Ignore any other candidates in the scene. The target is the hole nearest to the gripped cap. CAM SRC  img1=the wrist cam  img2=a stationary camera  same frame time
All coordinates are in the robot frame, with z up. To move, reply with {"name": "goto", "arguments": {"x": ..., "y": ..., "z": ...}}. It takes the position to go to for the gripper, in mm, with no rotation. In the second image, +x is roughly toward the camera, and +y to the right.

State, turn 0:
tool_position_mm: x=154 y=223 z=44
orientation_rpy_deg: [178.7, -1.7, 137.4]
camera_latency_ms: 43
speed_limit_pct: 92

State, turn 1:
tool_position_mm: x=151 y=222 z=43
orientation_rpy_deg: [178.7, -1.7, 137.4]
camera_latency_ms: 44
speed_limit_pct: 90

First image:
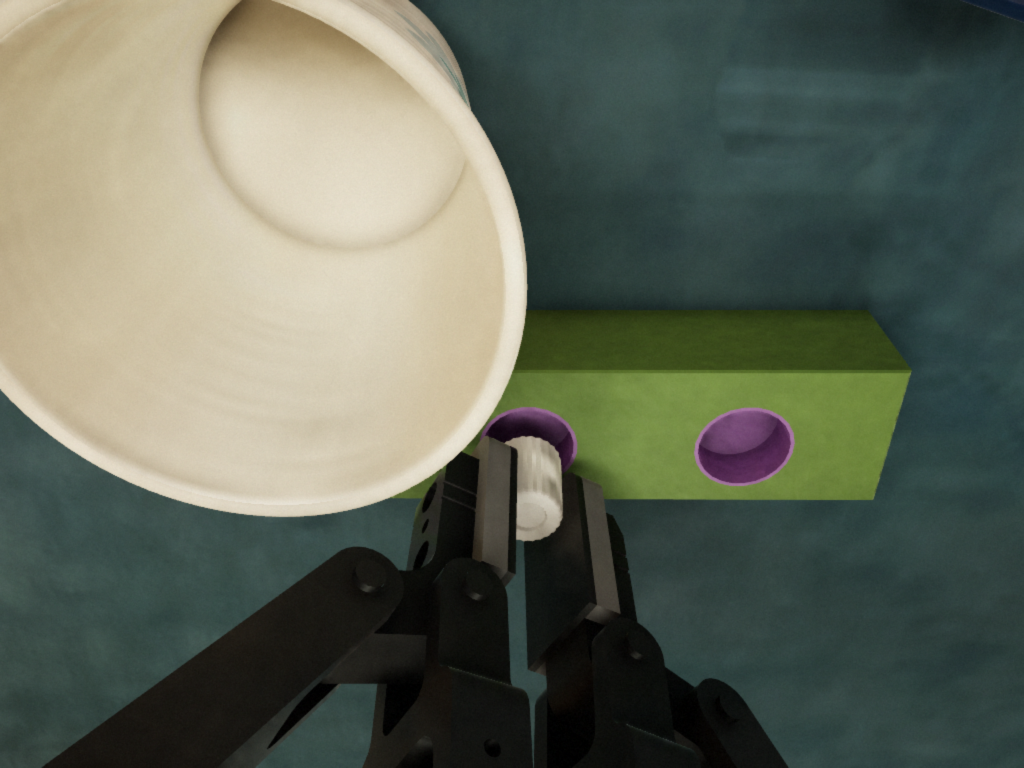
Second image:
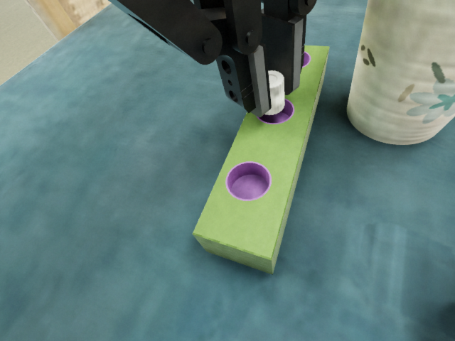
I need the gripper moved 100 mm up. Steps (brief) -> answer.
Now at x=151 y=222 z=43
Move by x=0 y=0 z=100
x: 151 + 0 = 151
y: 222 + 0 = 222
z: 43 + 100 = 143
Answer: {"name": "goto", "arguments": {"x": 151, "y": 222, "z": 143}}
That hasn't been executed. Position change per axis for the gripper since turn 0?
x=-3 y=-1 z=-1
